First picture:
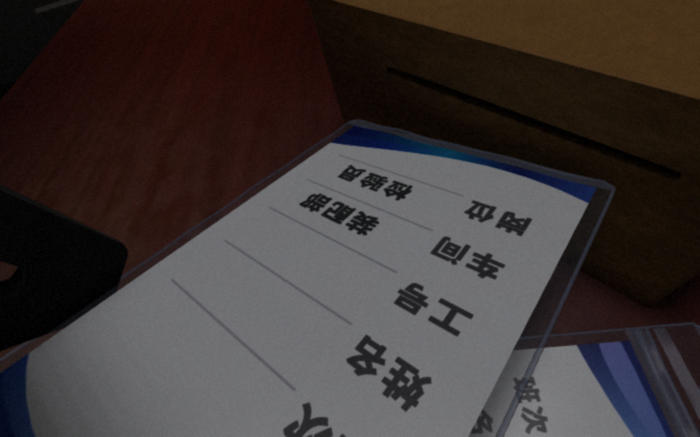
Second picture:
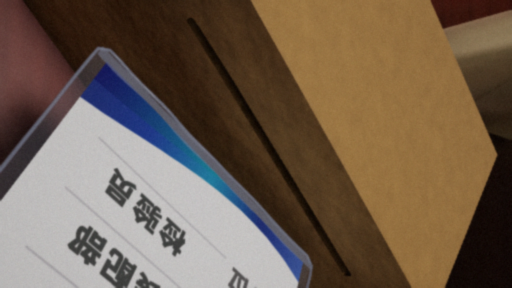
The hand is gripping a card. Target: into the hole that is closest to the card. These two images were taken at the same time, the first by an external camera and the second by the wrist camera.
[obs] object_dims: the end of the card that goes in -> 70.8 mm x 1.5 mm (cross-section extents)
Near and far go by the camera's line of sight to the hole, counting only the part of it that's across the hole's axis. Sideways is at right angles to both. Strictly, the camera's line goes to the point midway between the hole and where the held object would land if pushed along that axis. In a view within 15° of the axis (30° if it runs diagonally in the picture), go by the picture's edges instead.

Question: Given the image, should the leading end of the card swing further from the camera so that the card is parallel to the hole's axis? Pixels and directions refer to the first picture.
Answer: No

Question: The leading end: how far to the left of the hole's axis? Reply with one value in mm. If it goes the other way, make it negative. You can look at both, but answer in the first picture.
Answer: 1.7

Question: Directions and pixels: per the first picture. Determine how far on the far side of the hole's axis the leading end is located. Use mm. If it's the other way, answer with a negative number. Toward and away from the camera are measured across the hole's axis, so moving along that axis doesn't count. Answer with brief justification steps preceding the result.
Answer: The first picture: leading end at [458, 144], hole at [500, 110]
The second picture: leading end at [218, 162], hole at [277, 160]
Let g be the gap along the axis, d the offset away from the first picture's camera, and s the offset to the right in the first picture
s ≈ -1.7 mm
In the first picture it looks 12.4 mm out along the axis: 0.73 g + 0.68 d + 0.01 s = 12.4
In the second picture it looks -9.7 mm across the axis (right is positive): -0.86 d + 0.5 s = -9.7
Solving: g = 7.4 mm, d = 10.3 mm
Final answer: 10.3

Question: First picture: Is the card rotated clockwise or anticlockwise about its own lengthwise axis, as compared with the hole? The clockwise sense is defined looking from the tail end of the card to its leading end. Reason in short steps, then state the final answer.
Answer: Across its leading end, its midline runs from [356, 119] to [612, 183]
Matched to the hole, that would run from [355, 108] to [604, 197]
So it's rolled about 6° anticlockwise
Final answer: Anticlockwise
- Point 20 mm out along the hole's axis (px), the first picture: [449, 164]
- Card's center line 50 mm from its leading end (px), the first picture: [330, 269]
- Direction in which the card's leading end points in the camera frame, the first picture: [0.63, -0.57, 0.52]
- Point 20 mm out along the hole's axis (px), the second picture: [229, 222]
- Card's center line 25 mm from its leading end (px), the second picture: [180, 251]
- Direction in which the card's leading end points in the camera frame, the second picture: [0.24, -0.64, 0.73]
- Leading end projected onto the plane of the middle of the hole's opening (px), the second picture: [236, 142]
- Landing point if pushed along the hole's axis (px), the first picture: [475, 127]
